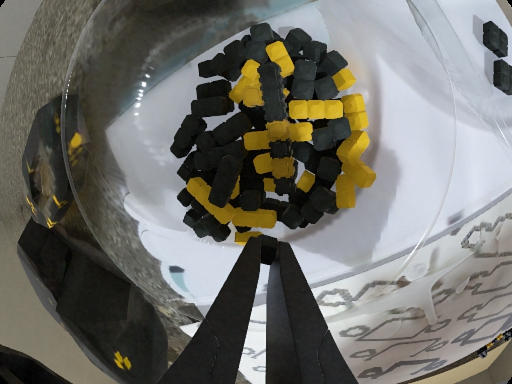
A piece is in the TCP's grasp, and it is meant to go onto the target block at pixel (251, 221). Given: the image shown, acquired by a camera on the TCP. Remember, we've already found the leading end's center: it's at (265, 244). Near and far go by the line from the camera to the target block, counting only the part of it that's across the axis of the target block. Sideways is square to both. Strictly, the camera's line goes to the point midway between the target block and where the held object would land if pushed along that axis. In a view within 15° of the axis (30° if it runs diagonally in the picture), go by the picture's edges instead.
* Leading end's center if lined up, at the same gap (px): (238, 243)
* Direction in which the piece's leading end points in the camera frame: [0.01, -0.41, 0.91]
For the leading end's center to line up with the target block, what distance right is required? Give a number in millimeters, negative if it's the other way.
-9.5
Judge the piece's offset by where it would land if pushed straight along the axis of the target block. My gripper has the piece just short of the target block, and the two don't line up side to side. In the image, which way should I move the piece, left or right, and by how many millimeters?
Left, 9.5 mm
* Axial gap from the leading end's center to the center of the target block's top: 19.0 mm
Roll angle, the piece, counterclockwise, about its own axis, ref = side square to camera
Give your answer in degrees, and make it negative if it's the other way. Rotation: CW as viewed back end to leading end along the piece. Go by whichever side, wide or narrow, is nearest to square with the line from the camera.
-23
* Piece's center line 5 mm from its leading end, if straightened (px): (262, 251)
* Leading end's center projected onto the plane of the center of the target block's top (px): (274, 221)
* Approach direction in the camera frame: [0.26, -0.33, 0.91]
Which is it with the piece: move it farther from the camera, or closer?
Move it farther from the camera, 5.3 mm.
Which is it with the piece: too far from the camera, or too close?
Too close to the camera, 5.3 mm.
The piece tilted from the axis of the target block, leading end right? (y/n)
No
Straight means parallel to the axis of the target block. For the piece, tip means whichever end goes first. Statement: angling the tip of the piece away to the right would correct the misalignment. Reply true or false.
true
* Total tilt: 15 deg
